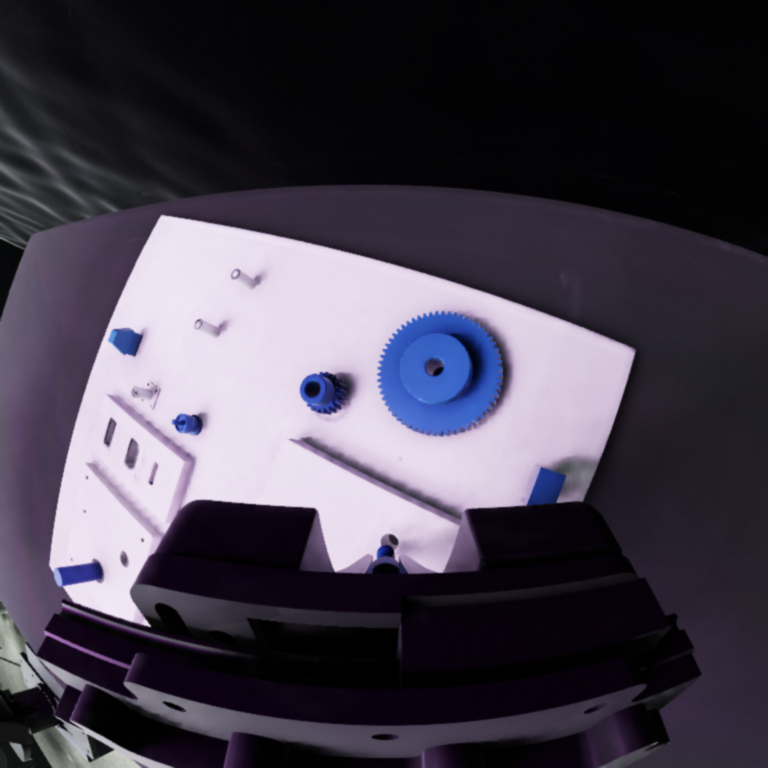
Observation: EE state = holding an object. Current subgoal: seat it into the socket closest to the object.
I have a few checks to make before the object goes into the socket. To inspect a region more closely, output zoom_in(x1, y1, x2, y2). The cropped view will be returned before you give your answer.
zoom_in(350, 480, 450, 580)
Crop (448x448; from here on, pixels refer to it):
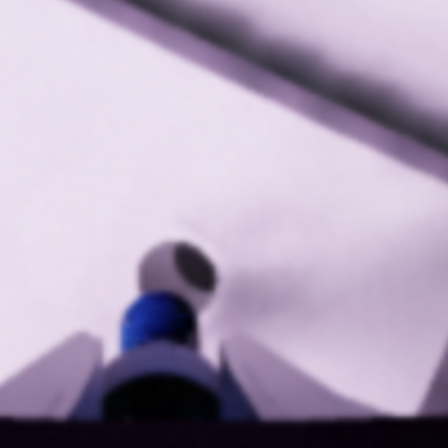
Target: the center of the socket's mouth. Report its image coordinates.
x=177, y=279
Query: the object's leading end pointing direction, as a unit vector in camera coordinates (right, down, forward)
[0.00, 0.06, 1.00]
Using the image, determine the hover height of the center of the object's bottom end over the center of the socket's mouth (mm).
9
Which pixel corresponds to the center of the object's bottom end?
x=160, y=325
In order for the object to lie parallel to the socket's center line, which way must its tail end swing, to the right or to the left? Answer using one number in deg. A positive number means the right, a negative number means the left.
-17
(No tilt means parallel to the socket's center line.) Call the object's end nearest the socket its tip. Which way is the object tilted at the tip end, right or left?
Left
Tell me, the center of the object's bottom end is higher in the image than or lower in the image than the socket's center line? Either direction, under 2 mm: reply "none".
lower
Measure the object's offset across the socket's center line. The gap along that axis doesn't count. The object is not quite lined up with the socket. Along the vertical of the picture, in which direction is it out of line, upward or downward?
Downward
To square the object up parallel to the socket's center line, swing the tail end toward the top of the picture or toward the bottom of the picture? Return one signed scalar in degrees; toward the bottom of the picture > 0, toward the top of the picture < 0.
-7
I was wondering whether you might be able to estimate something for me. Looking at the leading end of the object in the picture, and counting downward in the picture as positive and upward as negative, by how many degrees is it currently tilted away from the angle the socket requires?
-7°
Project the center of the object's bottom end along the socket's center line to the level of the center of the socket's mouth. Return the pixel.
x=183, y=306
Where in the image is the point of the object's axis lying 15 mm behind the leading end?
x=160, y=380
